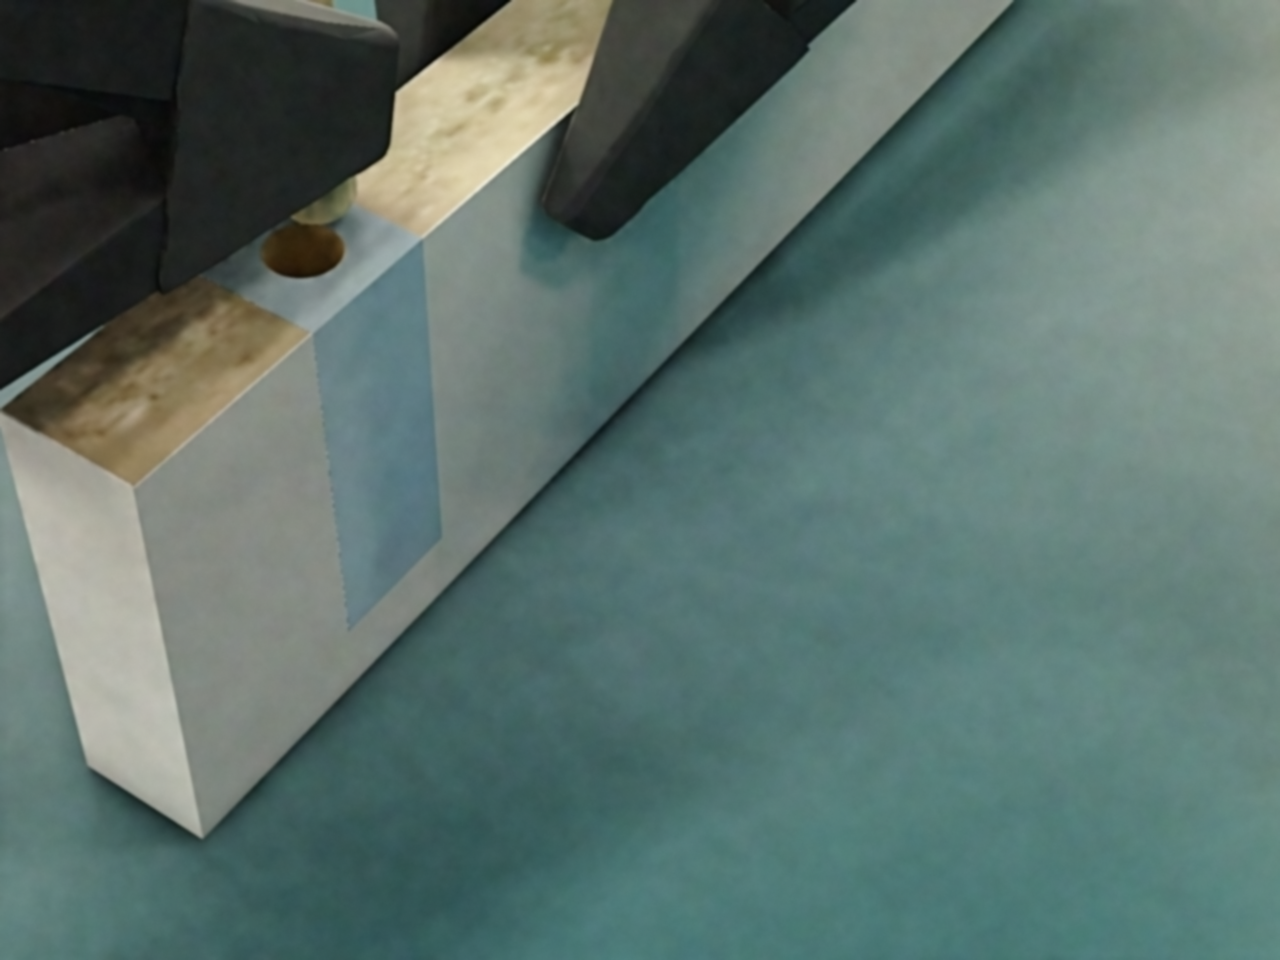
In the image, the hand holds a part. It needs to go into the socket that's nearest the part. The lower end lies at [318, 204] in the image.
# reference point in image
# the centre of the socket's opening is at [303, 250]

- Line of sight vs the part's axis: 54°
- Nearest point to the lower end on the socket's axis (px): [302, 238]
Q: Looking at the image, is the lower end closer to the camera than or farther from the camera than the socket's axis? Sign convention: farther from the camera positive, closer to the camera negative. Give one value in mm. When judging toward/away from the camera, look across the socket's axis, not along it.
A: +4.9
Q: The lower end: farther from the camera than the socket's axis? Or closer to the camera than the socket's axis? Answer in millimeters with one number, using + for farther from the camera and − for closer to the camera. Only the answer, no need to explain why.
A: +4.9
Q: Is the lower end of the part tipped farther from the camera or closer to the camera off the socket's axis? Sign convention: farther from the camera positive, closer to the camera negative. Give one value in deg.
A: -3
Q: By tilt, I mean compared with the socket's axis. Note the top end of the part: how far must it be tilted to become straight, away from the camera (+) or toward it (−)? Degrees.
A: -3°
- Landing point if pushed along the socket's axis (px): [319, 216]
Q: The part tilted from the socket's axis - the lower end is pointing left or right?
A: Right
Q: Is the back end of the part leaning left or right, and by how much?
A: Left, 3°
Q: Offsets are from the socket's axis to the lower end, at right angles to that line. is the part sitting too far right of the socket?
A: yes
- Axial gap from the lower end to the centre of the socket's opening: 1.6 mm
